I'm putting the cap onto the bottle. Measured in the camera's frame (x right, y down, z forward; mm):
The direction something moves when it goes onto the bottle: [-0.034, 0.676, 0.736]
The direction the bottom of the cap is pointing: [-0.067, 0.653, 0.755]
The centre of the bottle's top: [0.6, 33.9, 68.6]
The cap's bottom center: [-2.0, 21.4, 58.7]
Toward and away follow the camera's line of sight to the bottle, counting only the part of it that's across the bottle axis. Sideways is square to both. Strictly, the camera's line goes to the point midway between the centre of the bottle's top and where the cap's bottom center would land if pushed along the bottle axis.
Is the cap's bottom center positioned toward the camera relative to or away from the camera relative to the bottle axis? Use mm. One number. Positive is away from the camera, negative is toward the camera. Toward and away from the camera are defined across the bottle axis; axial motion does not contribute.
2.4
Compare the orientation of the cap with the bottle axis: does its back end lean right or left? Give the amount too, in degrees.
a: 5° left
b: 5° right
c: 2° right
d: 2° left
c
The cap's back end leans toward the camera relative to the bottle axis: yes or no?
yes
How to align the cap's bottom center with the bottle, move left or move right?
right
